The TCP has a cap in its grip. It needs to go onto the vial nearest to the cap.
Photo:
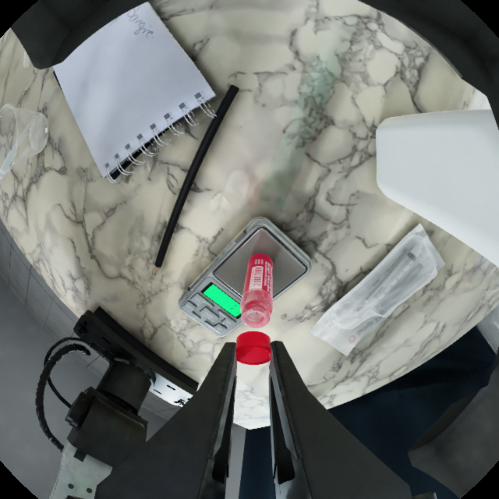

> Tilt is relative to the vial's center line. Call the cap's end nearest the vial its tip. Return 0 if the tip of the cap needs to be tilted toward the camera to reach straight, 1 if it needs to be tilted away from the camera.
1
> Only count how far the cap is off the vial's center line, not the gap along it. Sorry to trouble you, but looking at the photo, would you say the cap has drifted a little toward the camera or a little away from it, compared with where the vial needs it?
toward
